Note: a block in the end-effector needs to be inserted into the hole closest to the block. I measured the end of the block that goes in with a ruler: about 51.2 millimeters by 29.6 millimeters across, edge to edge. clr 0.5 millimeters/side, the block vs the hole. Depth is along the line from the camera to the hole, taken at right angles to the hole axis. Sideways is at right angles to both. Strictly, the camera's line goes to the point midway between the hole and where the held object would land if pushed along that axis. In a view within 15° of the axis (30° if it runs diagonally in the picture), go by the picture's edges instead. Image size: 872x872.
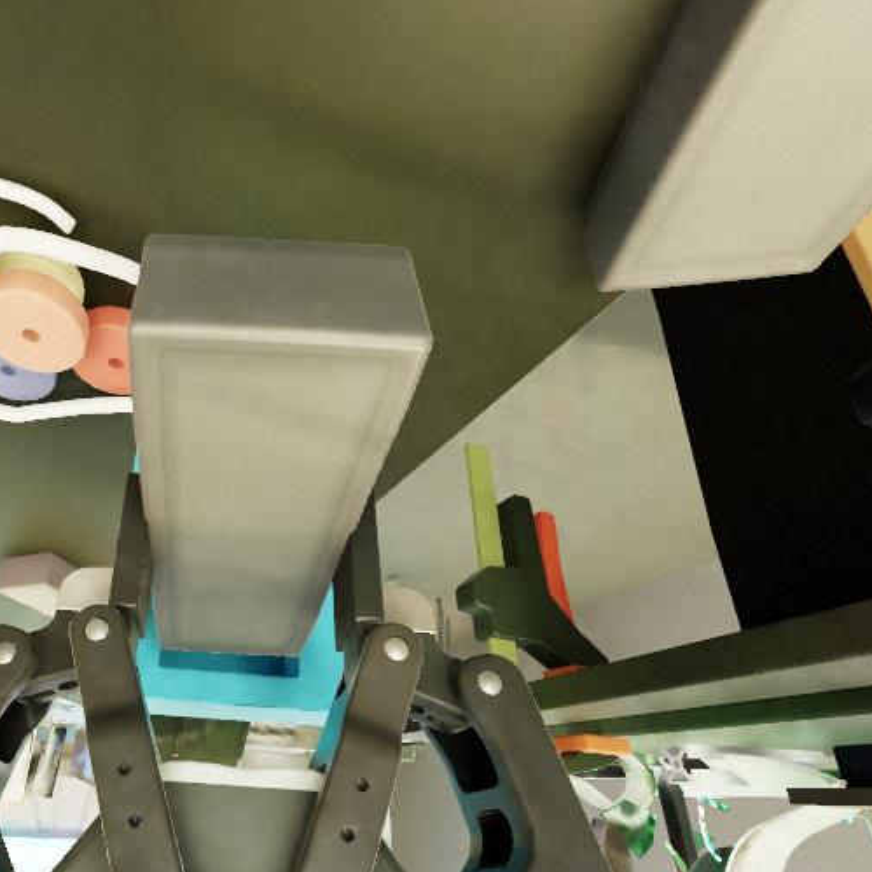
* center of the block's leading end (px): [230, 618]
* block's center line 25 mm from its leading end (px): [235, 582]
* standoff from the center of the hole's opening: 7 mm
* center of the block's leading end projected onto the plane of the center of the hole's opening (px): [228, 623]
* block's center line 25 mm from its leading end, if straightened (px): [240, 595]

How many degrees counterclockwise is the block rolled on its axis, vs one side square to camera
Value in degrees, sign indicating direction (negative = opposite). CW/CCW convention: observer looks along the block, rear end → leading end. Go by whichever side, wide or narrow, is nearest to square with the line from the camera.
+6

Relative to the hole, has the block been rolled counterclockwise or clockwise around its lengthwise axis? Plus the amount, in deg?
0°

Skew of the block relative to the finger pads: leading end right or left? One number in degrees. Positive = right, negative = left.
-1

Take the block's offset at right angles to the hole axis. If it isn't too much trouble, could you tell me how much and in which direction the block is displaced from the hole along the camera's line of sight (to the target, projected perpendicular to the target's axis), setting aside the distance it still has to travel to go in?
3 mm away from the camera

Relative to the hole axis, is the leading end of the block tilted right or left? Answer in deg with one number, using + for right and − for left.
+8

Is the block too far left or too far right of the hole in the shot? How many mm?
Left, 2 mm

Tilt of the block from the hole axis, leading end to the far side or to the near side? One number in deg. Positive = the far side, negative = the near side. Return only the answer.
-8

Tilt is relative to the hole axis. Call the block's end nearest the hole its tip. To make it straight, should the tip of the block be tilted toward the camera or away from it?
The tip should be tilted 8° away from the camera.
